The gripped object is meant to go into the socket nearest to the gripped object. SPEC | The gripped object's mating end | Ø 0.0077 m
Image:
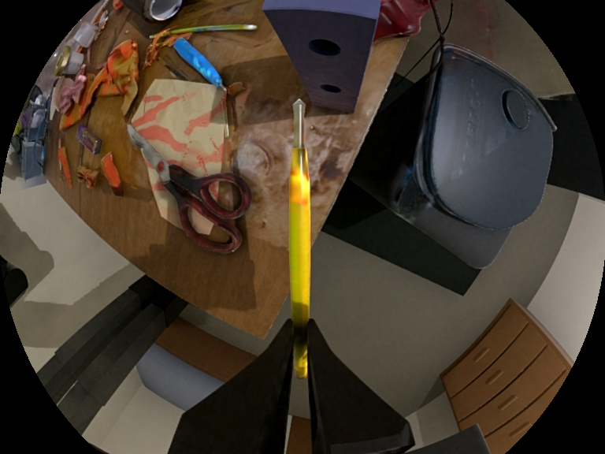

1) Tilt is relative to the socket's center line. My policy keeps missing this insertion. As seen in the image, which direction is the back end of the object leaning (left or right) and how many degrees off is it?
Right, 12 degrees
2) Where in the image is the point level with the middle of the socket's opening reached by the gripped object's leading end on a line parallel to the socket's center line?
(312, 46)
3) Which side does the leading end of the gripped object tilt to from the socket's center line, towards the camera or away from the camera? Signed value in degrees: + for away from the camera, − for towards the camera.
0
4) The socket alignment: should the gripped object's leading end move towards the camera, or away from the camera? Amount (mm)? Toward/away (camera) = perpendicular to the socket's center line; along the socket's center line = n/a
0.6 mm towards
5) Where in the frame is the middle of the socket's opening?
(324, 47)
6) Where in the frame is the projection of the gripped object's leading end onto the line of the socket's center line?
(311, 100)
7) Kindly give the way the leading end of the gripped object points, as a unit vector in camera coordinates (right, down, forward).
[0.00, -0.94, -0.34]
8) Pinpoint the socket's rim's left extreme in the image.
(307, 44)
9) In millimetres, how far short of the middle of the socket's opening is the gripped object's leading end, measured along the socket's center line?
23.1 mm
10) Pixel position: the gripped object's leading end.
(299, 98)
